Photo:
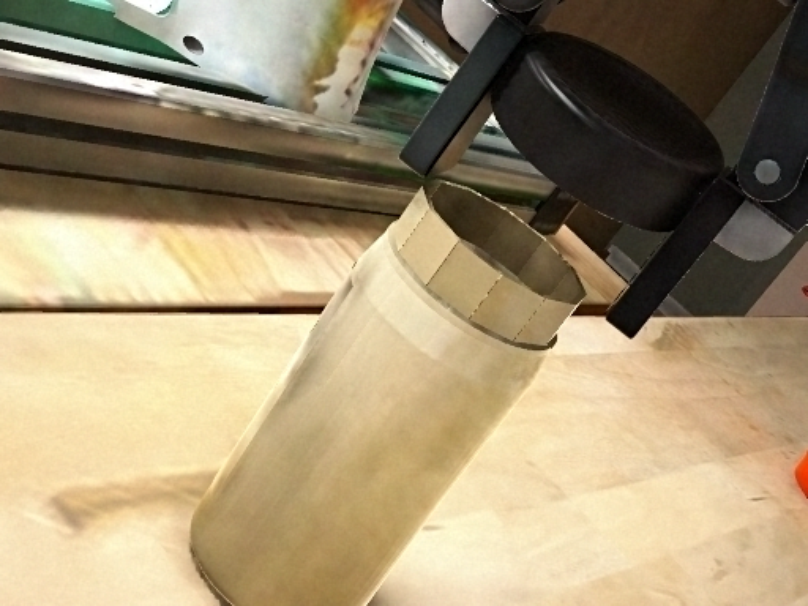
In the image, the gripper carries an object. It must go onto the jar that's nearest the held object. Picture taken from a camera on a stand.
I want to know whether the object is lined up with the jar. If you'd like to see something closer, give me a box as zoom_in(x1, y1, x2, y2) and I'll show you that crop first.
zoom_in(330, 0, 770, 440)
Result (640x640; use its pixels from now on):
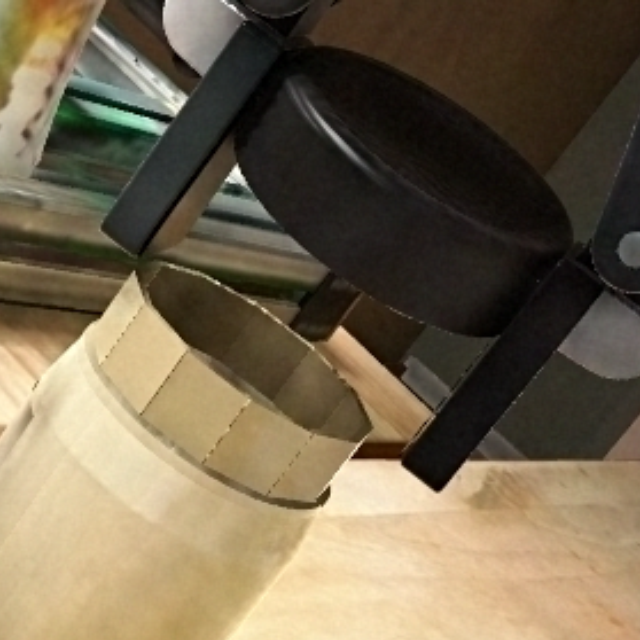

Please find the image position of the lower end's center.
[375, 229]

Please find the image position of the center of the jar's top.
[254, 348]

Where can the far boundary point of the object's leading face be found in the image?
[406, 186]

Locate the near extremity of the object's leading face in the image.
[340, 279]

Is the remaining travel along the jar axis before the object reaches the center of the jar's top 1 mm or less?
no

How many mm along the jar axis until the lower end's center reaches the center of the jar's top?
25.4 mm

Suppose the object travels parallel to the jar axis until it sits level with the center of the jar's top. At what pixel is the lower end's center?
[274, 365]

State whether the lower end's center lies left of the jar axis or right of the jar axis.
right

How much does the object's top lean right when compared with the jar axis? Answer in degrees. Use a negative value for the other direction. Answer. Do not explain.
-0.6

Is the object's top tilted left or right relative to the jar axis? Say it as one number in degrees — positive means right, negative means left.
-0.6

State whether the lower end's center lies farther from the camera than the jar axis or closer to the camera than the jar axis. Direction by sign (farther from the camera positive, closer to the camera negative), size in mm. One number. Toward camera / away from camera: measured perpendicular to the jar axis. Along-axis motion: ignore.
-0.8

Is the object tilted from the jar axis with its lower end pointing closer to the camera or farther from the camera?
farther

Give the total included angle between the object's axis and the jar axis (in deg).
7.3°
